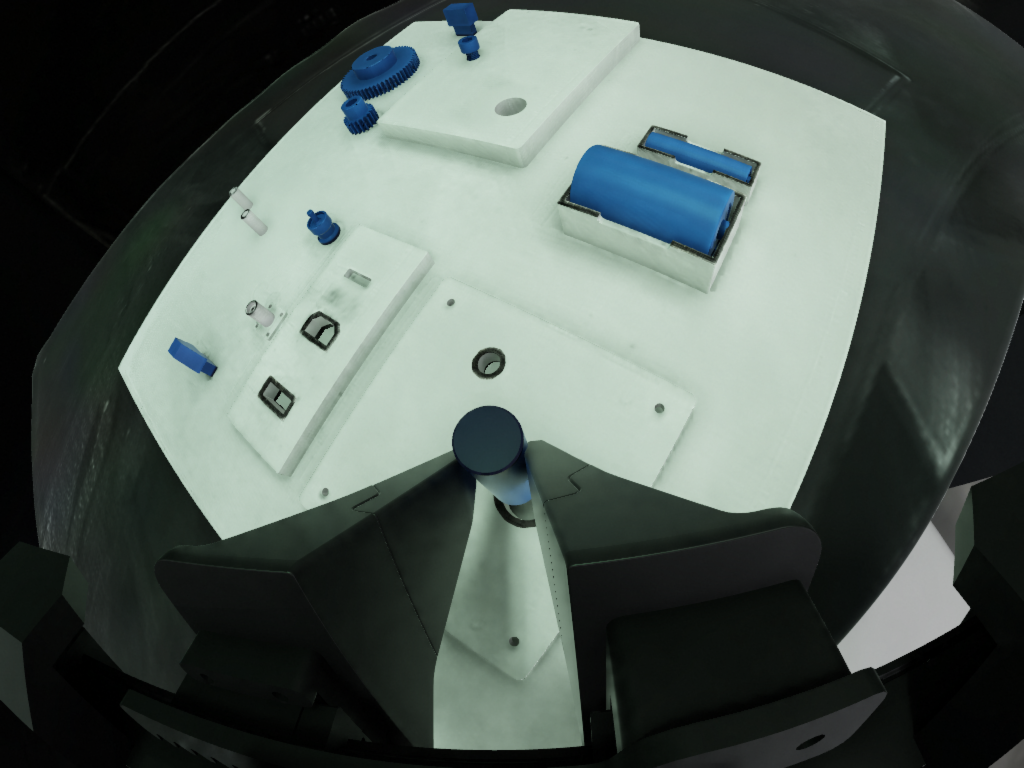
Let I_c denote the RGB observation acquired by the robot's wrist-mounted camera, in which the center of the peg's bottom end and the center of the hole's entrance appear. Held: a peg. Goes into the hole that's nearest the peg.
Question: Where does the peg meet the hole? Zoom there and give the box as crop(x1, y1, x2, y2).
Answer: crop(400, 370, 580, 550)
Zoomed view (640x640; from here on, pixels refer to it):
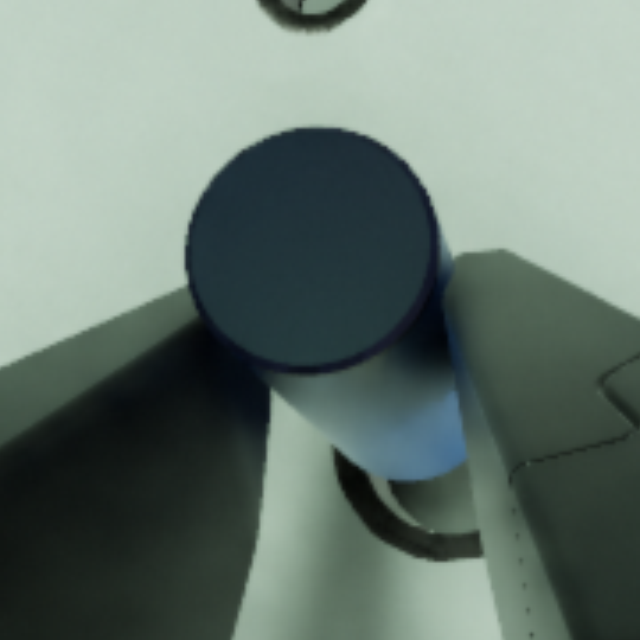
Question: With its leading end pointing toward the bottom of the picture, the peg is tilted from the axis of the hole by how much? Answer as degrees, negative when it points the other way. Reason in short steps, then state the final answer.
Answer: Leading end at (409, 394)
30 mm back along its center line: (358, 318)
If it were straight, that would be at (318, 340)
The difference has a component of 20.7 px toward the top of the picture
At about 13.51 px/mm, that's 20.7 / 13.51 = 1.5 mm
Its back end leans asin(1.5 / 30) = 3° that way, so its leading end points toward the bottom of the picture
So: 3
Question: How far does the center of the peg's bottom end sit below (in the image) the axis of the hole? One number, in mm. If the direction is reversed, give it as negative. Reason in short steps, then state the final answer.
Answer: Leading end at (409, 394), hole at (452, 442)
Gap along the axis ≈ 4.2 mm
Pushed straight in, it lands at (419, 400)
Its miss has a component of 42.6 px toward the top of the picture
Scale that way ≈ 10.66 px/mm
Offset = 42.6 / 10.66 = 4.0 mm
So: -4.0
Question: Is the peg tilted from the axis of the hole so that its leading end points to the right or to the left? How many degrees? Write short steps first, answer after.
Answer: Leading end at (409, 394)
30 mm back along its center line: (358, 318)
If it were straight, that would be at (318, 340)
The difference has a component of 39.2 px to the right
At about 13.31 px/mm, that's 39.2 / 13.31 = 2.9 mm
Its back end leans asin(2.9 / 30) = 6° that way, so its leading end points to the left
So: Left, 6°
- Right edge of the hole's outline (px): (545, 439)
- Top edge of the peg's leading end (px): (410, 309)
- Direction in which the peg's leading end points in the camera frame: [0.13, 0.39, 0.91]
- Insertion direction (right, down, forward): [0.23, 0.33, 0.91]
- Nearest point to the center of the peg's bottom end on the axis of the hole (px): (443, 437)
